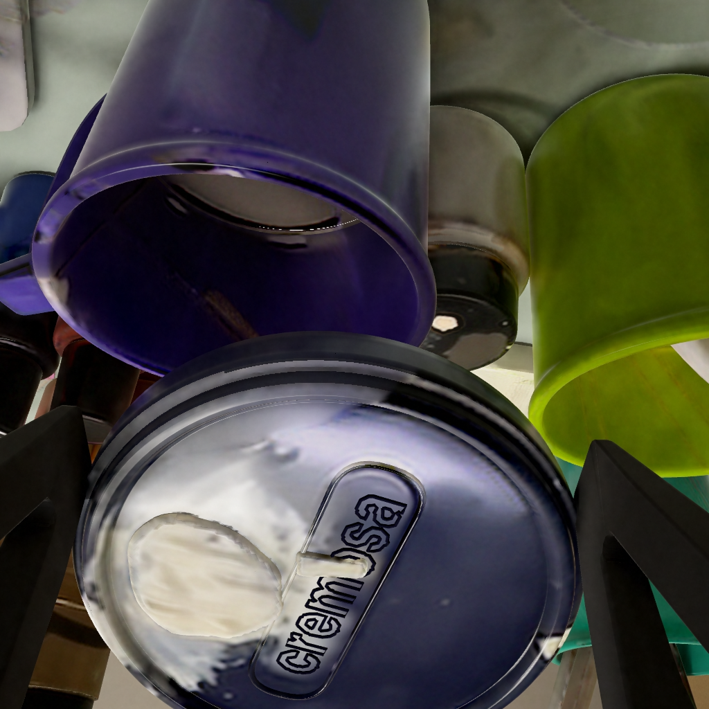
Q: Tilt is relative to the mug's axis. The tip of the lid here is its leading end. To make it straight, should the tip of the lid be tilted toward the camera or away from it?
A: The tip should be tilted 32° toward the camera.
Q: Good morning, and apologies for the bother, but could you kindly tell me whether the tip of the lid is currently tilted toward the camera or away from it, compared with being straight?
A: Away
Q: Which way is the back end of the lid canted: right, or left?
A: It's canted left.
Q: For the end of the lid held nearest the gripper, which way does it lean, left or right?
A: left
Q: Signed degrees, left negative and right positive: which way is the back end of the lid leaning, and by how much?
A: -2°
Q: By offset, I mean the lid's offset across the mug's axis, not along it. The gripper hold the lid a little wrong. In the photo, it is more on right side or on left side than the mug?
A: Right side
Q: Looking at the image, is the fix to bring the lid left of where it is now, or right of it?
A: The fix is to bring it left.
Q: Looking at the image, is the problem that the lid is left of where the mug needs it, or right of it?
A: It's right of it.
